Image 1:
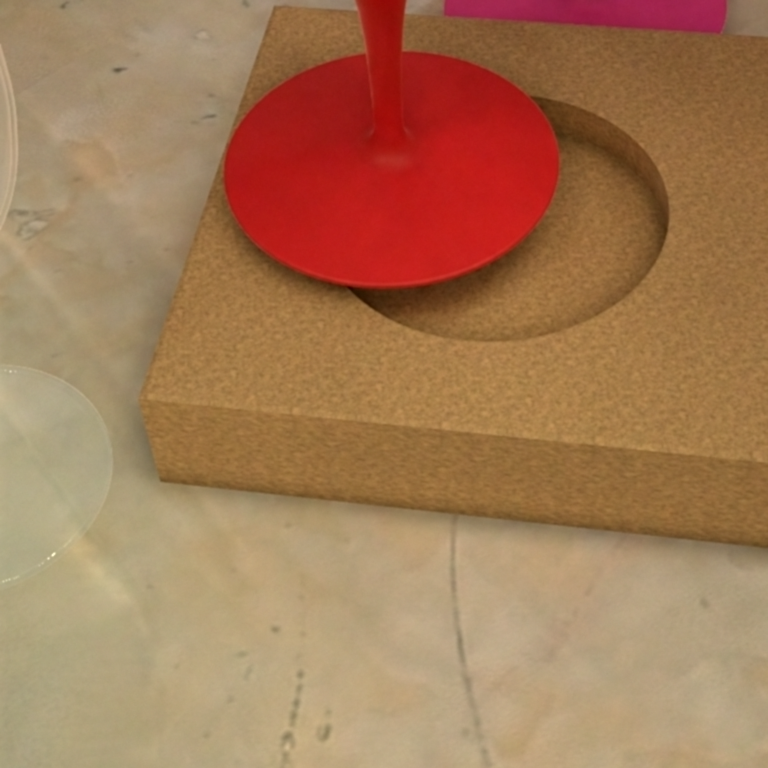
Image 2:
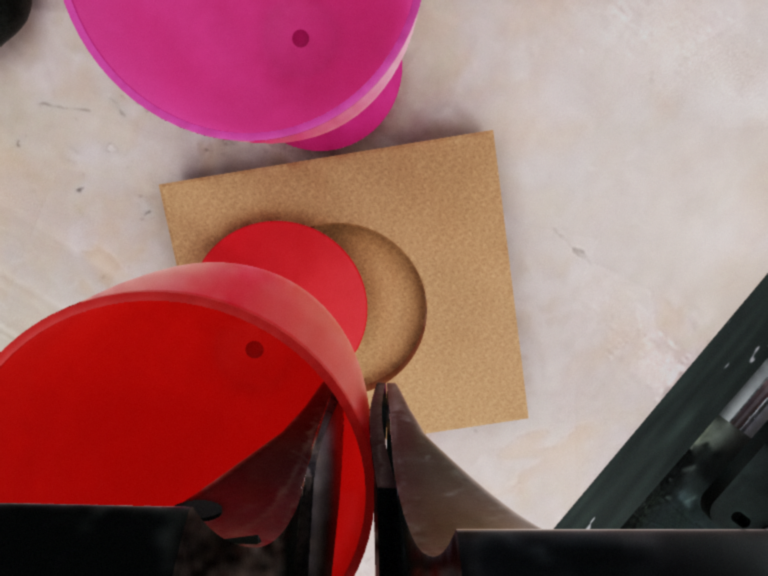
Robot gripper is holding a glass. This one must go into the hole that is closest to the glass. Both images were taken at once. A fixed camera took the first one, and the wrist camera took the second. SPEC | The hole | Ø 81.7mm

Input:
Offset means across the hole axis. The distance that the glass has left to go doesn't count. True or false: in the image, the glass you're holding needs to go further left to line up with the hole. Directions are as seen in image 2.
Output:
False

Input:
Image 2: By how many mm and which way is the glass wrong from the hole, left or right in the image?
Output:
26.2 mm left

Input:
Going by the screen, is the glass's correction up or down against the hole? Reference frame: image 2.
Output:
The correction is down on the screen.

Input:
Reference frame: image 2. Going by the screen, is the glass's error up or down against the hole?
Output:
The error is up on the screen.
